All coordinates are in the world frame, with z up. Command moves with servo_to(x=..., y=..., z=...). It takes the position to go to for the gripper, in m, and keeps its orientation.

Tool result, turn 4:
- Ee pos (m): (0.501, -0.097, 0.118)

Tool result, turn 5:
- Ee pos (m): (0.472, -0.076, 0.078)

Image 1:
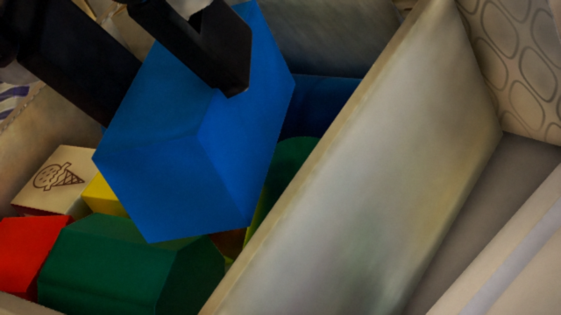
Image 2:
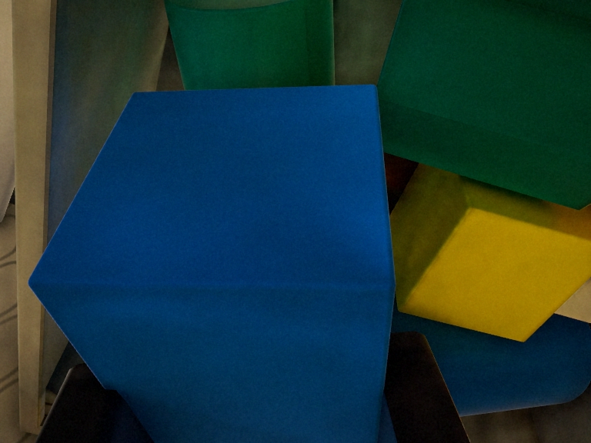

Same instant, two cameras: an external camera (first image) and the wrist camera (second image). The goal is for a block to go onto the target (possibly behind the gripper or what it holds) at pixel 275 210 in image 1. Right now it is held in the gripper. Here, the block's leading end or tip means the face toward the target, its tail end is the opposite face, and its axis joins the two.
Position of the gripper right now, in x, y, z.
(0.472, -0.076, 0.078)
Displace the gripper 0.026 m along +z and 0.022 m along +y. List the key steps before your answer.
Now at (0.472, -0.076, 0.078)
Move by (0.000, 0.022, 0.026)
x: 0.472 + 0.000 = 0.472
y: -0.076 + 0.022 = -0.054
z: 0.078 + 0.026 = 0.104
=> servo_to(x=0.472, y=-0.054, z=0.104)
